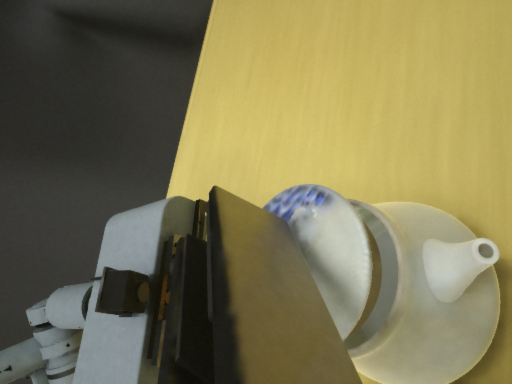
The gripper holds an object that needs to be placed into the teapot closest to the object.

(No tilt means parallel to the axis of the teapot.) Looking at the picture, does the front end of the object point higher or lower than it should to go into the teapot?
higher
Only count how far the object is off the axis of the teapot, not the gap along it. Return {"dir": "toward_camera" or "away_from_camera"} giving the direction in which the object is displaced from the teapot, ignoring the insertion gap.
{"dir": "away_from_camera"}
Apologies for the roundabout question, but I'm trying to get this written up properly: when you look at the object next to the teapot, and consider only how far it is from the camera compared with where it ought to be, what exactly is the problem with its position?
It's too far from the camera
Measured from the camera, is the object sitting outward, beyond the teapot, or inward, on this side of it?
Outward
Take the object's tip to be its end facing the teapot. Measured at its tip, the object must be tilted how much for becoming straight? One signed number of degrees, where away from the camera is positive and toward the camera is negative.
-2°
